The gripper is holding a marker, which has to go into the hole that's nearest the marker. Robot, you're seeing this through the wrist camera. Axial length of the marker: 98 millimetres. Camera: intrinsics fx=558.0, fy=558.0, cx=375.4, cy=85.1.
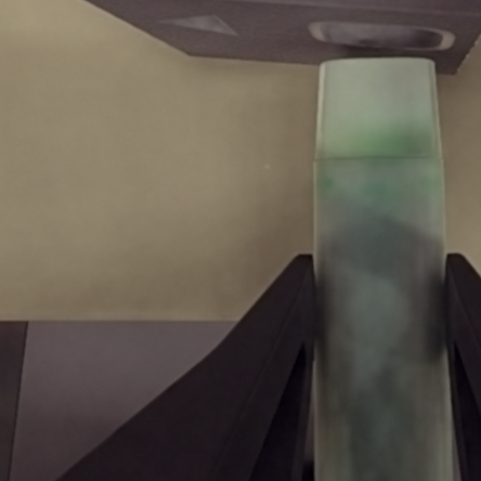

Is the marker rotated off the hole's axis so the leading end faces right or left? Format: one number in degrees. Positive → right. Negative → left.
-5.3

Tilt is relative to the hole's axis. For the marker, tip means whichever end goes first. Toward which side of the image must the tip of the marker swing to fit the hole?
Right

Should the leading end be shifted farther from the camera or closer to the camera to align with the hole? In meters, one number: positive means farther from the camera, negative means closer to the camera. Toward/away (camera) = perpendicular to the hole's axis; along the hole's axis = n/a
0.0022

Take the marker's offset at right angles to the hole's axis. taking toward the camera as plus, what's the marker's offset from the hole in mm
+2.2 mm

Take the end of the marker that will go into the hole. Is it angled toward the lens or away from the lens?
Away from the lens
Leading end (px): [377, 67]
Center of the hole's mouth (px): [381, 36]
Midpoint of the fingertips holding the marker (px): [379, 278]
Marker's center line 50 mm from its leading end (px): [381, 311]
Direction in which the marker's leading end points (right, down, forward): [-0.02, -0.98, 0.20]
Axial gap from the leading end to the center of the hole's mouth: 0.0073 m
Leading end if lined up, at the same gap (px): [378, 69]
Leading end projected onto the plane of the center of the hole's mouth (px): [380, 34]
